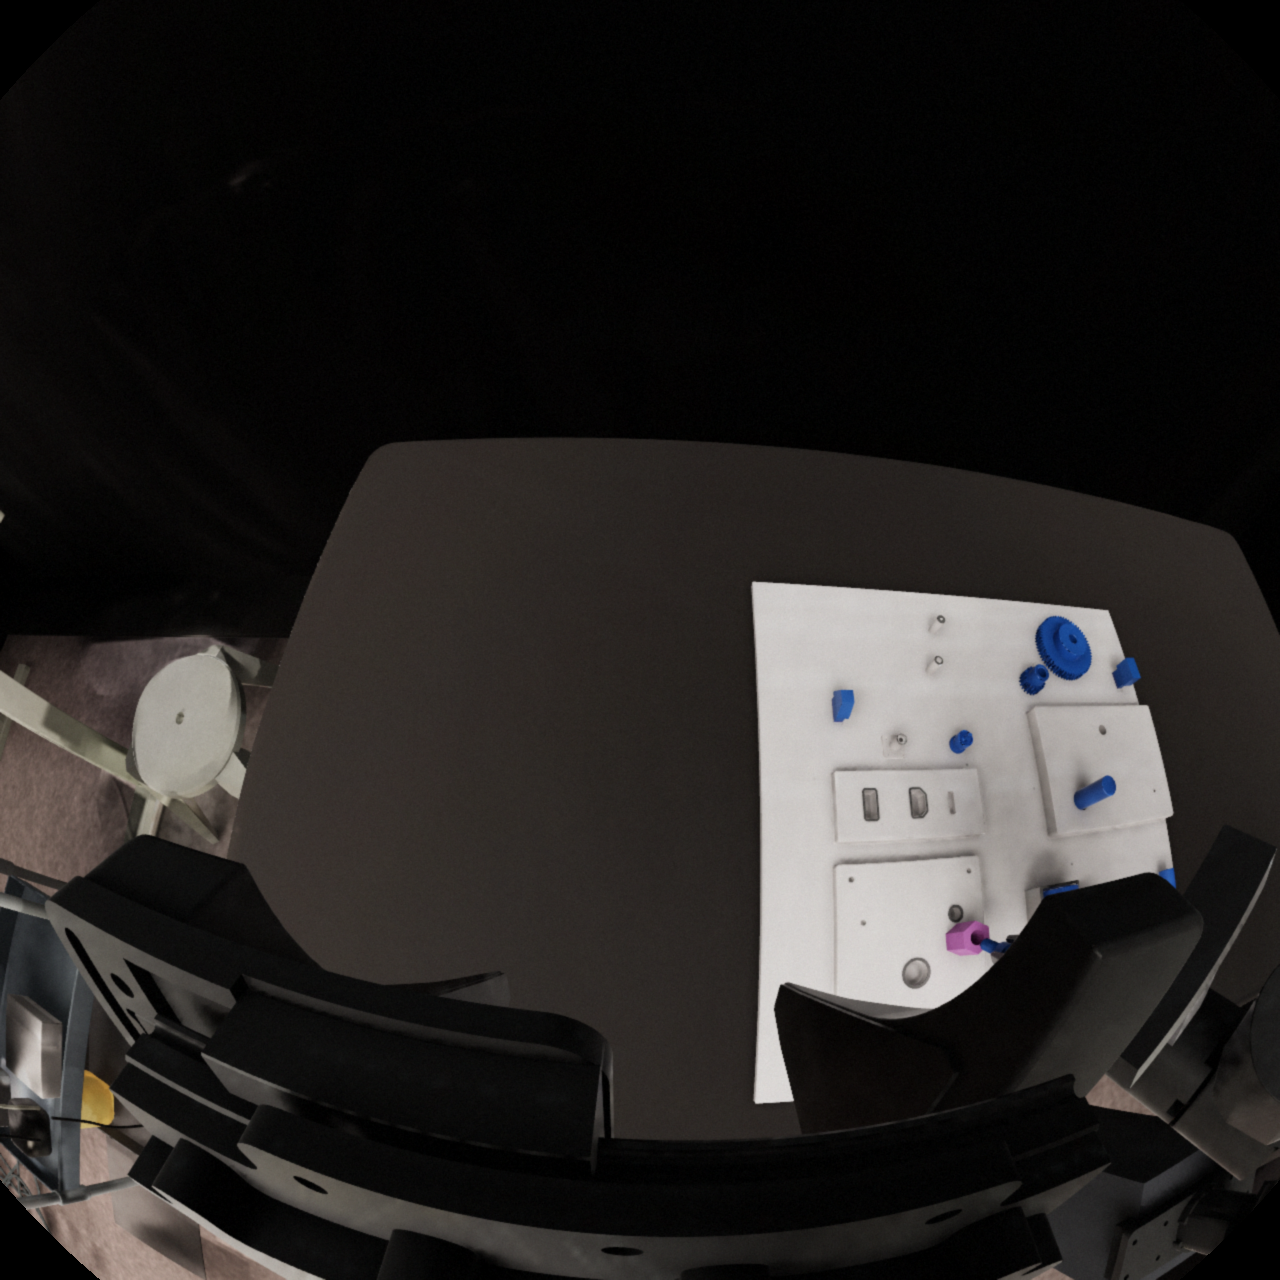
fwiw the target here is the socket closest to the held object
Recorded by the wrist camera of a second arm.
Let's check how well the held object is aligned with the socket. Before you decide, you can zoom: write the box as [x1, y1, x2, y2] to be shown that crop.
[940, 900, 1040, 1000]
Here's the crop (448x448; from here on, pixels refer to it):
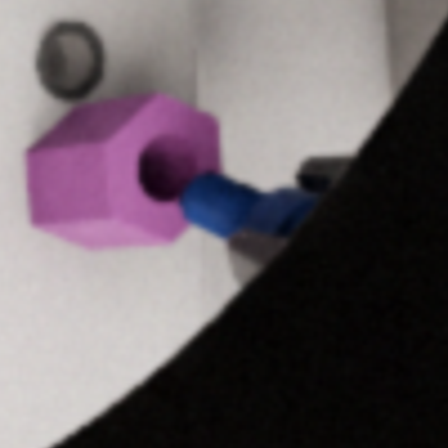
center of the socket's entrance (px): (166, 168)
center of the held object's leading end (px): (202, 197)
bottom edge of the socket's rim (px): (167, 203)
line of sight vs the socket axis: 31.8 degrees
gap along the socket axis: 2.7 mm
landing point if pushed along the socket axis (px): (192, 198)

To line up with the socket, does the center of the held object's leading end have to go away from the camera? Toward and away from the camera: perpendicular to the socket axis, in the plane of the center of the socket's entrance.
no

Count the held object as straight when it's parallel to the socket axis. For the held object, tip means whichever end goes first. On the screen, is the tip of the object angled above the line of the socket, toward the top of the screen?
Yes
